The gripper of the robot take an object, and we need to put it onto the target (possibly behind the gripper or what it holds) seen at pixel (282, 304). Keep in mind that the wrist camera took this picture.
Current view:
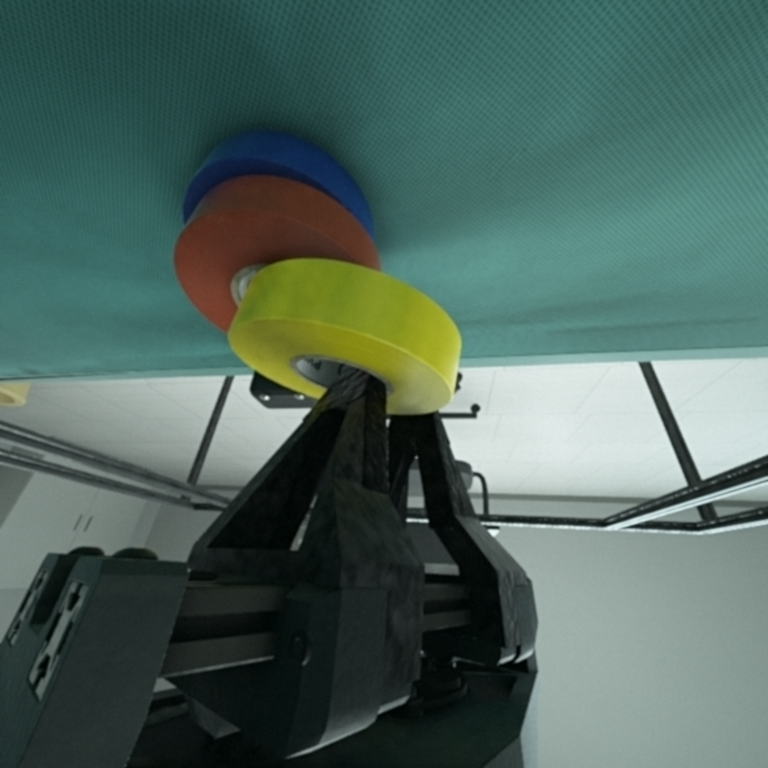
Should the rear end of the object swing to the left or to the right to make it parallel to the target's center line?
Right
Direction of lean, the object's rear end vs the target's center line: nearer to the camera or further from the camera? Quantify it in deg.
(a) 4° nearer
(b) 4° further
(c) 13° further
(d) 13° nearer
c
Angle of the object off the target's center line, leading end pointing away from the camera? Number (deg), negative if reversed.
-13
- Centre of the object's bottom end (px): (355, 332)
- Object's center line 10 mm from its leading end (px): (348, 356)
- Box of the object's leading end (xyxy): [248, 257, 460, 375]
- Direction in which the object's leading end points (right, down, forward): [0.22, -0.92, 0.32]
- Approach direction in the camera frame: [0.07, -0.86, 0.50]
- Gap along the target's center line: 11 mm
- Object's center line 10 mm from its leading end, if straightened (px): (352, 354)
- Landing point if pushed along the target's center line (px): (358, 309)
